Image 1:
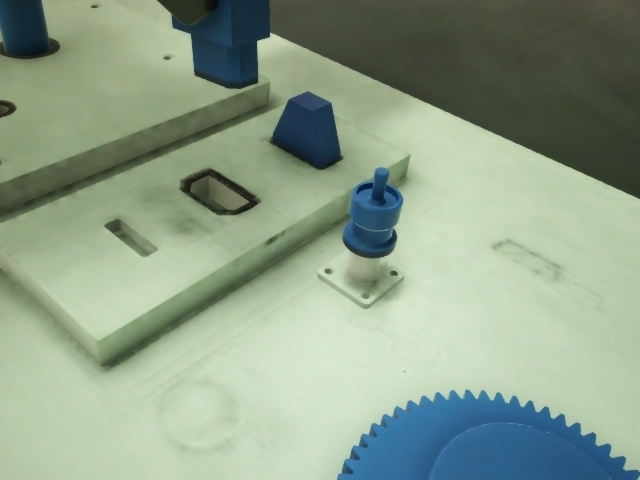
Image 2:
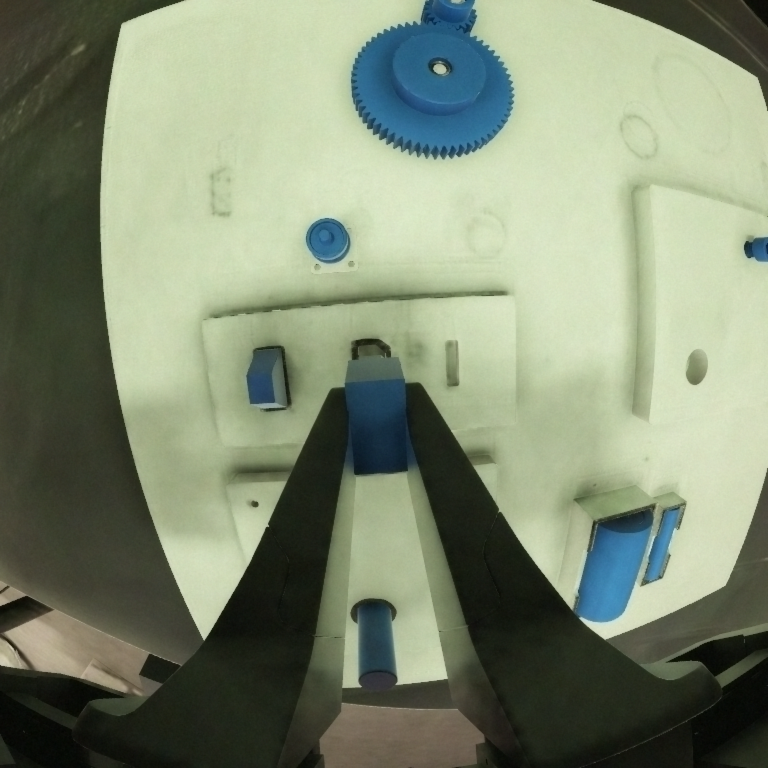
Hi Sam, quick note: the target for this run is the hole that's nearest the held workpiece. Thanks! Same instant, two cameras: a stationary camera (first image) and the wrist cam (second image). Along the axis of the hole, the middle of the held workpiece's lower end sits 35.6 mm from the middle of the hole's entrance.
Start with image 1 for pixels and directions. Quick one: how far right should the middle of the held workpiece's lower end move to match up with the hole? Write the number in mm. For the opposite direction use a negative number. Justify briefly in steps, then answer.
Leading end at (223, 78), hole at (216, 193)
Gap along the axis ≈ 35.6 mm
Pushed straight in, it lands at (223, 197)
Its miss has a component of 7.3 px right
Scale that way ≈ 3.62 px/mm
Offset = 7.3 / 3.62 = 2.0 mm
So: -2.0
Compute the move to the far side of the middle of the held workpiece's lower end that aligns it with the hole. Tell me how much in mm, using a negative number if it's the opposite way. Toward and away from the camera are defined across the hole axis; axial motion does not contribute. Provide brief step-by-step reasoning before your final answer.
Leading end at (223, 78), hole at (216, 193)
Gap along the axis ≈ 35.6 mm
Pushed straight in, it lands at (223, 197)
Its miss has a component of 4.4 px to the near side
Scale that way ≈ 2.08 px/mm
Offset = 4.4 / 2.08 = 2.1 mm
So: 2.1
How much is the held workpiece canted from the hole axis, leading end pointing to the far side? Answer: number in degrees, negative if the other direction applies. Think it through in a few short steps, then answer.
Leading end at (223, 78)
10 mm back along its center line: (220, 36)
If it were straight, that would be at (223, 37)
The difference has a component of 1.6 px to the far side
At about 1.67 px/mm, that's 1.6 / 1.67 = 1.0 mm
Its rear end leans asin(1.0 / 10) = 6° that way, so its leading end points to the near side
So: -6
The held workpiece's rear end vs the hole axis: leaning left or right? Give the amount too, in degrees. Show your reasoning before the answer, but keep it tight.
Leading end at (223, 78)
10 mm back along its center line: (220, 36)
If it were straight, that would be at (223, 37)
The difference has a component of 2.4 px left
At about 4.35 px/mm, that's 2.4 / 4.35 = 0.6 mm
Its rear end leans asin(0.6 / 10) = 3° that way, so its leading end points right
So: 3° left
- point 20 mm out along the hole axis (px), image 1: (215, 130)
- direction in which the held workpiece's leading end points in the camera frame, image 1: [-0.03, 0.83, 0.56]
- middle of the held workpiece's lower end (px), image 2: (375, 385)
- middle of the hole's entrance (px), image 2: (373, 370)
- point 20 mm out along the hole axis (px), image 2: (375, 382)
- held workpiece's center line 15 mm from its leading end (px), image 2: (377, 407)
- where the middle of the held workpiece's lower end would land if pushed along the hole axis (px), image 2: (372, 362)
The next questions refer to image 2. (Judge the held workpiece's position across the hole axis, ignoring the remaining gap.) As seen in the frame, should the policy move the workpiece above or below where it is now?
Below
